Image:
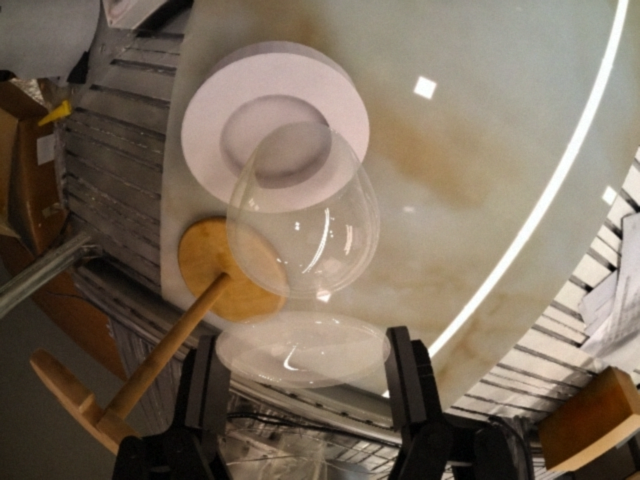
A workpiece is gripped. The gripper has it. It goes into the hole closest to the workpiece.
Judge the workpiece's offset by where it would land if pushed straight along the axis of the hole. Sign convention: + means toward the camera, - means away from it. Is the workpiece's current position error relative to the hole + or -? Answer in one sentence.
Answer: The error is -.
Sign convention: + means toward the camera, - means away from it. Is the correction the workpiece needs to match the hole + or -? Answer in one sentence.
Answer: The correction is +.
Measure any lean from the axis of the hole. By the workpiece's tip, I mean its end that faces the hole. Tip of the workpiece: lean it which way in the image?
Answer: Left
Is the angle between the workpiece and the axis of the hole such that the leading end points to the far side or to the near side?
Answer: far side
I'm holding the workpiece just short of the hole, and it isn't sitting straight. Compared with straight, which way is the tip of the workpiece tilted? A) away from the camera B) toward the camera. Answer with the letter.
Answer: A
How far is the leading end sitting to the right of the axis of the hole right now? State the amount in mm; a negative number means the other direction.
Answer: +18
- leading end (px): [303, 169]
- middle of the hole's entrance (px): [275, 146]
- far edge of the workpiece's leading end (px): [306, 210]
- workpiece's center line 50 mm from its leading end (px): [303, 212]
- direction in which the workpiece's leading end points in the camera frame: [-0.04, -0.69, 0.73]
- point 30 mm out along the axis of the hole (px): [276, 171]
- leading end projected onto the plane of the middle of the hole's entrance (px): [301, 156]
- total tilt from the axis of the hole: 10°
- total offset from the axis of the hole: 22 mm
